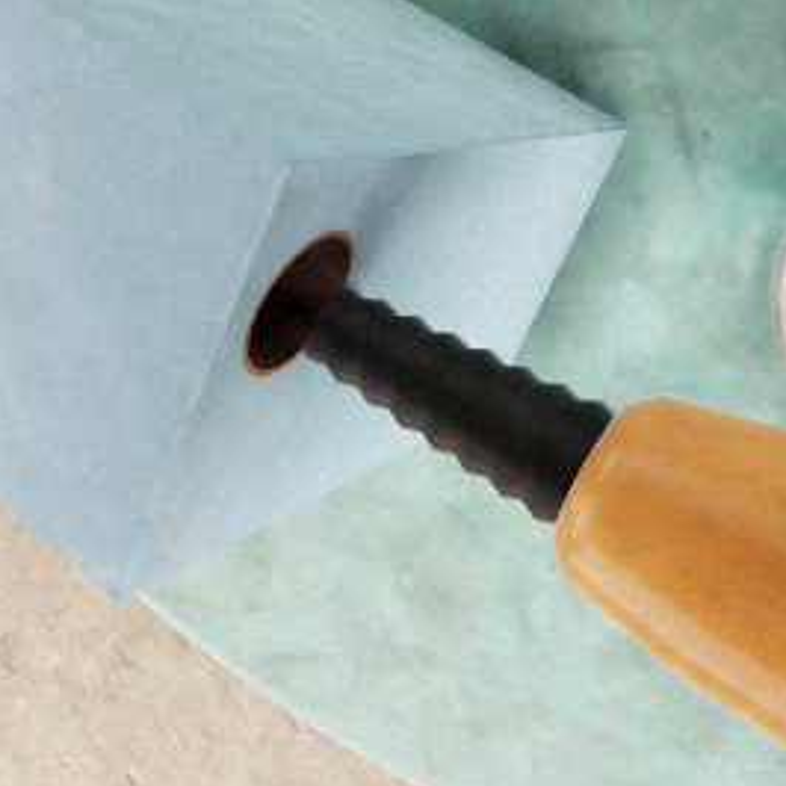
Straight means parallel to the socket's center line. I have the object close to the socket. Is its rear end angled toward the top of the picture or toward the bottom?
Top

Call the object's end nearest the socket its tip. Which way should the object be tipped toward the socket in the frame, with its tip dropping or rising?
rising

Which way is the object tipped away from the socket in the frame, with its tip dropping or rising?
dropping

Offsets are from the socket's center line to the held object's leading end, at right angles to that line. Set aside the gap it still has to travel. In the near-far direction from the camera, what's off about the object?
It's too far from the camera.

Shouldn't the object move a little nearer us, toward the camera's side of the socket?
Yes

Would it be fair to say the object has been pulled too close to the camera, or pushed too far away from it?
pushed
